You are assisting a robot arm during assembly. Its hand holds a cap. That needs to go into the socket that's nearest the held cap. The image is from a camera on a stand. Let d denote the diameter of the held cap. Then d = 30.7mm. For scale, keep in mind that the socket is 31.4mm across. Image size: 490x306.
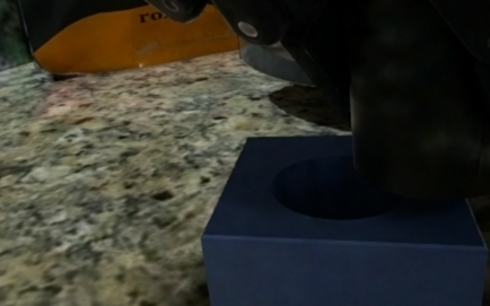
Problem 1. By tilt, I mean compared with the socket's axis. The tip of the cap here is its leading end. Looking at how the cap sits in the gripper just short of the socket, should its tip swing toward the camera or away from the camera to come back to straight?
Its tip should swing 3° toward the camera.
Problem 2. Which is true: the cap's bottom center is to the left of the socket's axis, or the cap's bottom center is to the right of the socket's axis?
Right
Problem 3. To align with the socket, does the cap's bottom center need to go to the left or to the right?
Left
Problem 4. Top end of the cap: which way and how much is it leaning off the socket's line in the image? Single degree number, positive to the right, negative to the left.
-2°
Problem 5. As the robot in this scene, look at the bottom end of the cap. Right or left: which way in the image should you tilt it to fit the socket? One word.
left
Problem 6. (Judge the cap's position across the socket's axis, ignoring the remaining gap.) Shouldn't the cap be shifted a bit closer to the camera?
No
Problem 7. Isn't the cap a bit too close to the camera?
Yes
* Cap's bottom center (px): (433, 158)
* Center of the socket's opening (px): (339, 183)
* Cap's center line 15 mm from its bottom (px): (435, 87)
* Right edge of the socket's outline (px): (412, 186)
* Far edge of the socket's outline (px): (344, 155)
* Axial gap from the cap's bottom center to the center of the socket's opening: 10.0 mm
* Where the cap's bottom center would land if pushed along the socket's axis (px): (430, 202)
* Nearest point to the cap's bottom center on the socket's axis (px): (338, 144)
